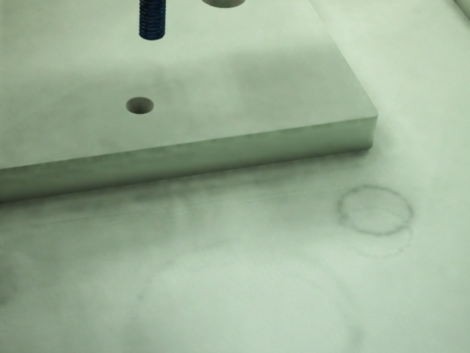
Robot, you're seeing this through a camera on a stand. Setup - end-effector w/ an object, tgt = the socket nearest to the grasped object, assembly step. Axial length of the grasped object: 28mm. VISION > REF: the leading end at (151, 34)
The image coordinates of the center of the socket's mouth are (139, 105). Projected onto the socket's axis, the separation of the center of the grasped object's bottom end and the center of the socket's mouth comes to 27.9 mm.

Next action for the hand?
Tilt the object's upper end 2 deg toward the camera, pivoting on its leading end. Move the object 3.7 mm left and 1.4 mm away from the camera. Then slide it straight in.
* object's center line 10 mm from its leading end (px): (152, 5)
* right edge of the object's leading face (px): (165, 34)
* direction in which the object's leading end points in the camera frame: [-0.07, 0.78, 0.62]
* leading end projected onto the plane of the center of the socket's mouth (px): (151, 108)
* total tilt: 2 deg
